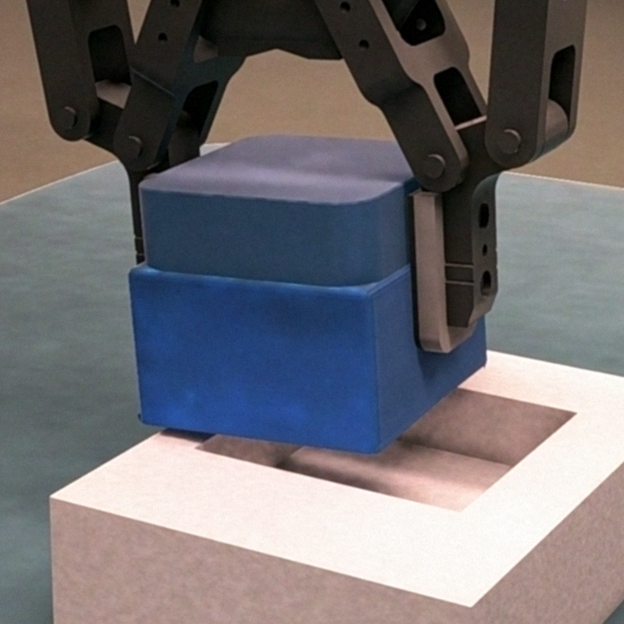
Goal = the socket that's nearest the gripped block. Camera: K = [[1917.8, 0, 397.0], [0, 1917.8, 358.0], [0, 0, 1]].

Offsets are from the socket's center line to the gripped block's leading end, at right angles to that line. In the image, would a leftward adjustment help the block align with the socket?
No

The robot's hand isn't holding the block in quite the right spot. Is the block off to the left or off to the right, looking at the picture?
It's off to the left.

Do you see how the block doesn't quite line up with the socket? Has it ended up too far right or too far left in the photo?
It's ended up too far left.

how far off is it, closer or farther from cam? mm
farther, 10.0 mm

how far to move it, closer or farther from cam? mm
closer, 10.0 mm

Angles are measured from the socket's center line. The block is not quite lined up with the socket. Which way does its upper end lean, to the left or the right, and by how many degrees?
To the left, 4°

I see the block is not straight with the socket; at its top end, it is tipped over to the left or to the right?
It is tipped to the left.

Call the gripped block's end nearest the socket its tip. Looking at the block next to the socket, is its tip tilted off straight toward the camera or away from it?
Its tip is tilted off toward the camera.
